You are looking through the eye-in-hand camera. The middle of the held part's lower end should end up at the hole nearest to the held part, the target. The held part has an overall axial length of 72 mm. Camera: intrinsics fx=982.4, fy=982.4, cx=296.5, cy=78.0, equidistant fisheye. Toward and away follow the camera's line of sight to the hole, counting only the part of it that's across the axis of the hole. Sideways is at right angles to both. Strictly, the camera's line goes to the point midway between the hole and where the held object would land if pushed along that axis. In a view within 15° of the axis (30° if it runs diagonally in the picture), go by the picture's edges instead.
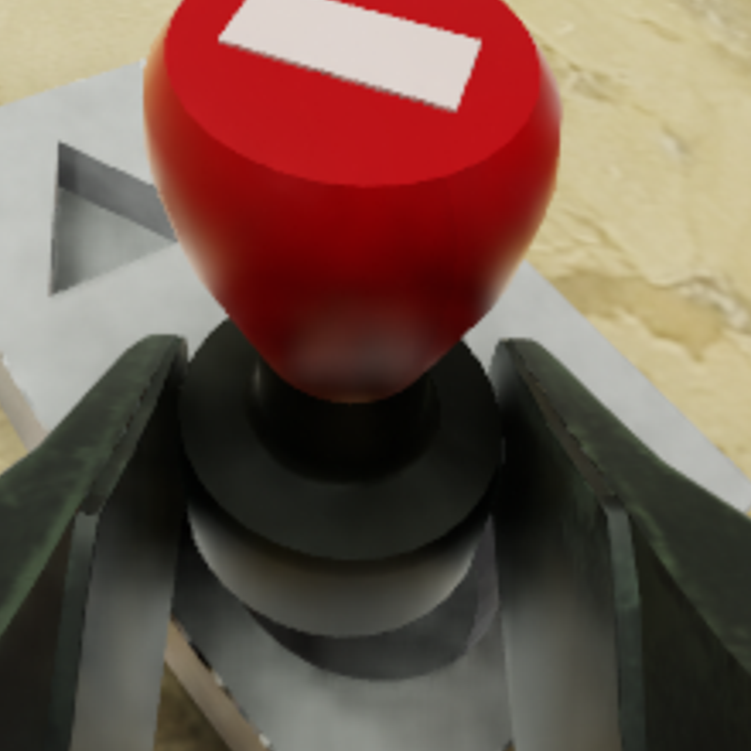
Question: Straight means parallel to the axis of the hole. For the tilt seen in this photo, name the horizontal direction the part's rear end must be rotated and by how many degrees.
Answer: Right, 11°
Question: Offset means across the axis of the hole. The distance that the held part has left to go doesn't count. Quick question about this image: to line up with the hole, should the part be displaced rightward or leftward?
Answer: It should be displaced rightward.
